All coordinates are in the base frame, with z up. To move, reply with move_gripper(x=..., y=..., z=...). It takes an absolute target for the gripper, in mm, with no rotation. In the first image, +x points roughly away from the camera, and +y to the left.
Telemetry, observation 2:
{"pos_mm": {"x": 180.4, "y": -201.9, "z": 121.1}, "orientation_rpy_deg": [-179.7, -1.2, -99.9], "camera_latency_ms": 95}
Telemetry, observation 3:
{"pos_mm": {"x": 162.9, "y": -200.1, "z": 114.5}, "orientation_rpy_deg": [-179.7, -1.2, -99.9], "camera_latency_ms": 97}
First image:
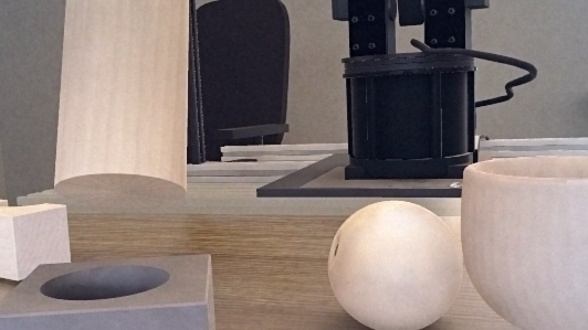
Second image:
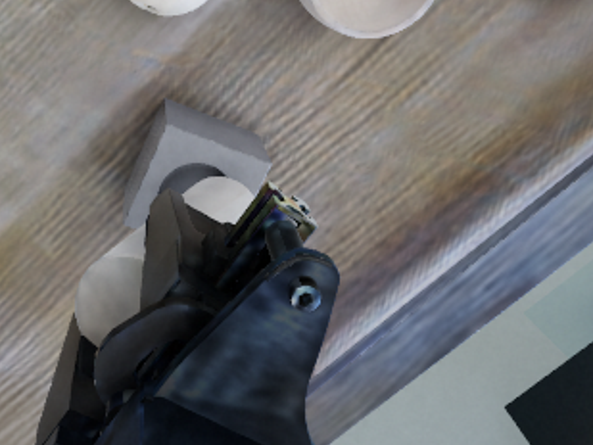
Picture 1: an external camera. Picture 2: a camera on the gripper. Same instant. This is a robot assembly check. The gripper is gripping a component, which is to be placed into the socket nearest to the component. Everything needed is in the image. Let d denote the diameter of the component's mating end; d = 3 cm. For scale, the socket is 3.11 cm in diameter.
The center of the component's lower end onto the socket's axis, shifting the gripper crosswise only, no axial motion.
move_gripper(x=168.4, y=-193.8, z=114.5)
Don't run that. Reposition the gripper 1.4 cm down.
move_gripper(x=162.9, y=-200.1, z=100.5)
